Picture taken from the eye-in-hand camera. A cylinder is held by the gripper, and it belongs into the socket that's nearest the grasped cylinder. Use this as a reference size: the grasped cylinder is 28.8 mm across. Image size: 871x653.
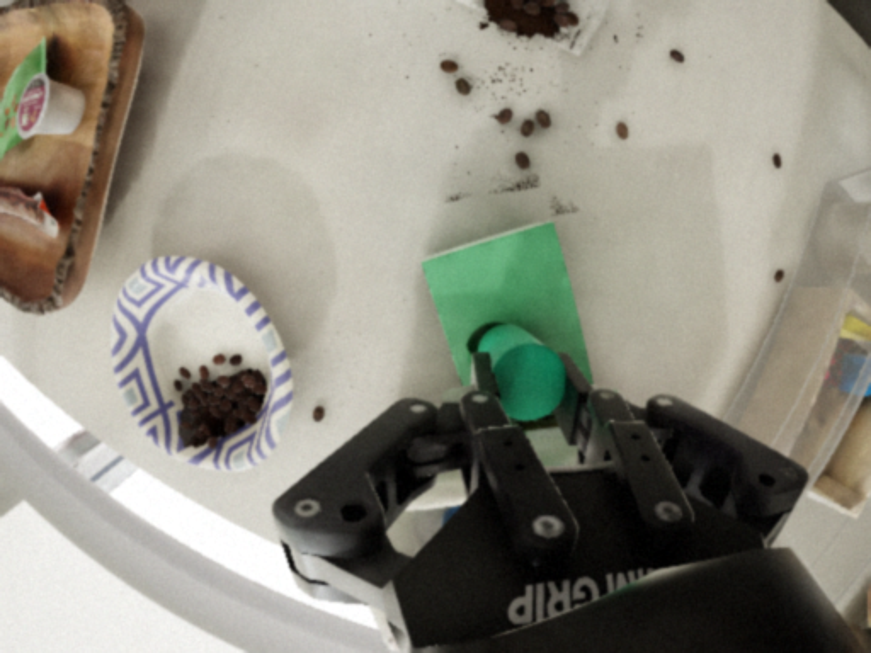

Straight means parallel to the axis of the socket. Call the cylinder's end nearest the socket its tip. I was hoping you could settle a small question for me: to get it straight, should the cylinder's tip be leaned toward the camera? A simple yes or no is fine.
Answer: Yes
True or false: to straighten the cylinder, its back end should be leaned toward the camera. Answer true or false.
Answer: false
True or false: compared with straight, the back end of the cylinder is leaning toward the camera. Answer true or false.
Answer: true
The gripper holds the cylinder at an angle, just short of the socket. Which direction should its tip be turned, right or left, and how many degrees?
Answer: Right, 4 degrees
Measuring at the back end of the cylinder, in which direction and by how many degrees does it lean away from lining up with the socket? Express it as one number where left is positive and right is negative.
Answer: -4°
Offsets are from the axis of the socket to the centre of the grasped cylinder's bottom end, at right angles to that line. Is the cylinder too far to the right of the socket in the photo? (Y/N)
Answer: Y
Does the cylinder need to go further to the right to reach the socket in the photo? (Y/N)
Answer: N
